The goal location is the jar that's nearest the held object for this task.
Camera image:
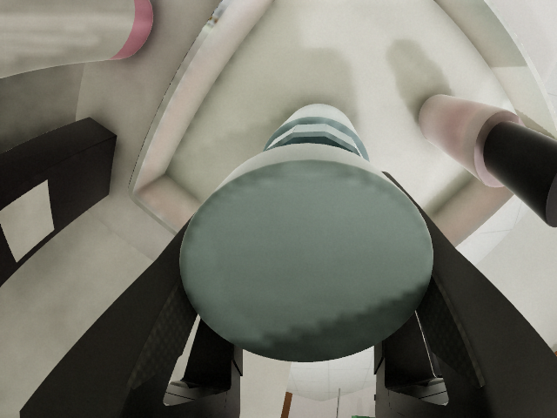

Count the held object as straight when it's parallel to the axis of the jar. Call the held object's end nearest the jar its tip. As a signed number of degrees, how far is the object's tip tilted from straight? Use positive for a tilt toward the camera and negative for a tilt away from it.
-6°
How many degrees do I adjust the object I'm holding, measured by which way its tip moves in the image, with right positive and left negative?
6°
